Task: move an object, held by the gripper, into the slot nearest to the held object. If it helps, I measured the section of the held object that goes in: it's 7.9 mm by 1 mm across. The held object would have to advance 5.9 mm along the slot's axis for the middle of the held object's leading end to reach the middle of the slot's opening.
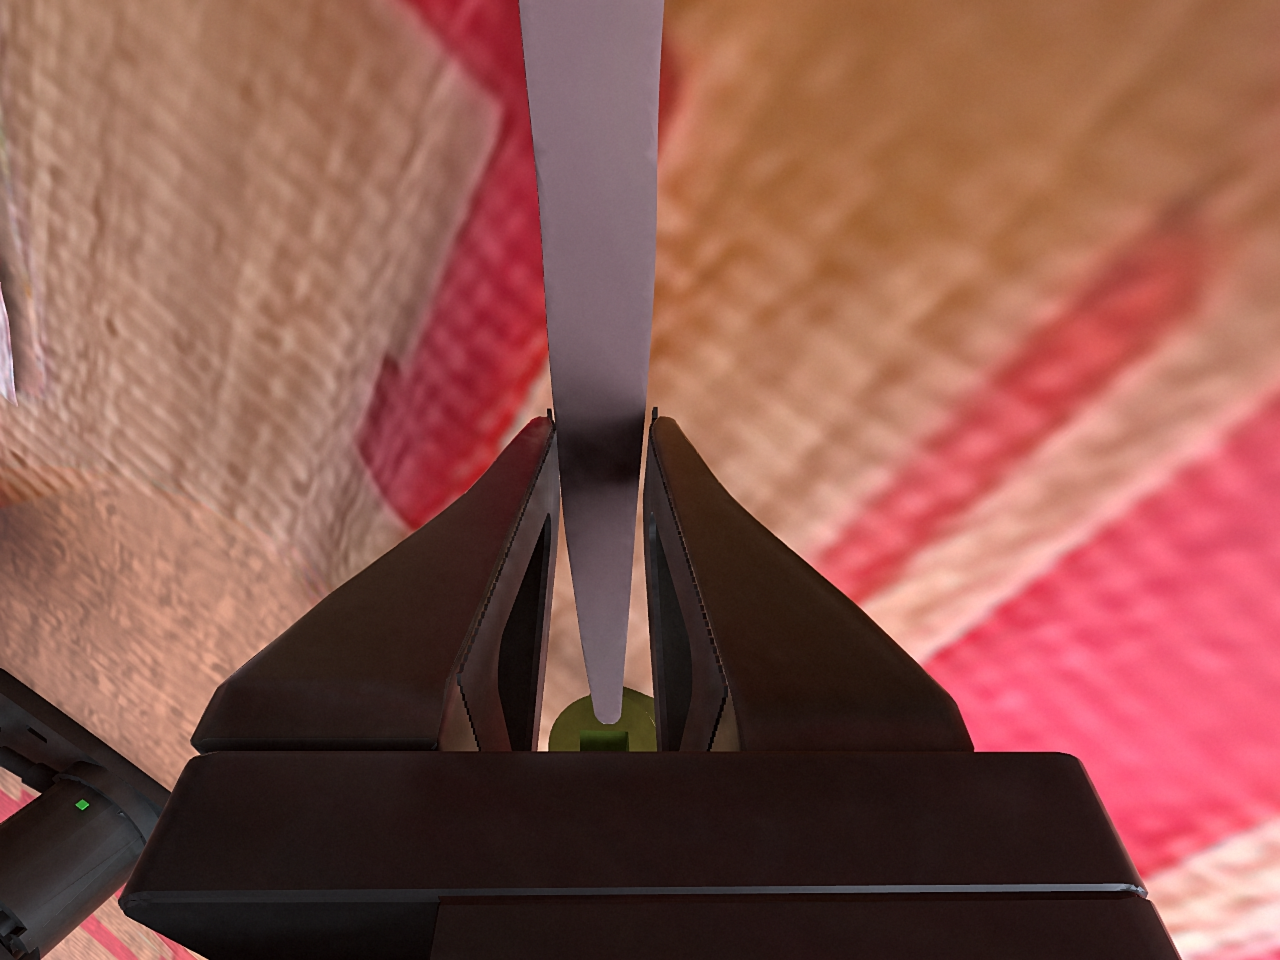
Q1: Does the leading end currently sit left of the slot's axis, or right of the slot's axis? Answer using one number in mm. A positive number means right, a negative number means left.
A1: 0.5
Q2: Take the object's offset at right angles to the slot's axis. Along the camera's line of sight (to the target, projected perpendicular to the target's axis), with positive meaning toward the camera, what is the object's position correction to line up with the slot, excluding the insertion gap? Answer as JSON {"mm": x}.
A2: {"mm": 1.9}
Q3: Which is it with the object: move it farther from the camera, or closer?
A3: Move it closer to the camera, 1.9 mm.
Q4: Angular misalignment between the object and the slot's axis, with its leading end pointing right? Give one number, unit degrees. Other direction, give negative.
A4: 3.7
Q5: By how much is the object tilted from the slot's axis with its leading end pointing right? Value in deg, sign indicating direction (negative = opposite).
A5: 3.7
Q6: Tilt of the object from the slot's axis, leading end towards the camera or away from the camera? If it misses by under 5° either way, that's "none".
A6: Towards
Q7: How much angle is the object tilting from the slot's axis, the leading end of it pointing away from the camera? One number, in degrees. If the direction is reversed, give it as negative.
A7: -7.6
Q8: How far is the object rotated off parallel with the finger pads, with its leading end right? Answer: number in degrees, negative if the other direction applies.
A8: 0.7
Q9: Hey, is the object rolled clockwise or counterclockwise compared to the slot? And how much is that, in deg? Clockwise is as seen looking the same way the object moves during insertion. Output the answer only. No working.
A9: 1.0° counterclockwise
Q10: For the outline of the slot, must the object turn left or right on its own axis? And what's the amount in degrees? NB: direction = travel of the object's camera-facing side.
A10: 1.0° left
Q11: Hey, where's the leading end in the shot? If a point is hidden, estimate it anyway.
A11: (607, 723)
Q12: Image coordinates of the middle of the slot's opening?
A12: (604, 742)
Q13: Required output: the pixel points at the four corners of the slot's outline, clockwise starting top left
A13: (579, 730), (629, 731), (629, 754), (578, 752)
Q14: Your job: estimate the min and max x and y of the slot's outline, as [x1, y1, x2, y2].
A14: [578, 730, 629, 754]
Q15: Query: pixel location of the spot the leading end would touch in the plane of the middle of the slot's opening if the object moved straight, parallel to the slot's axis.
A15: (606, 735)
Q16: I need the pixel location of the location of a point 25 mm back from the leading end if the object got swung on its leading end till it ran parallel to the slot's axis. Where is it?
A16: (612, 666)
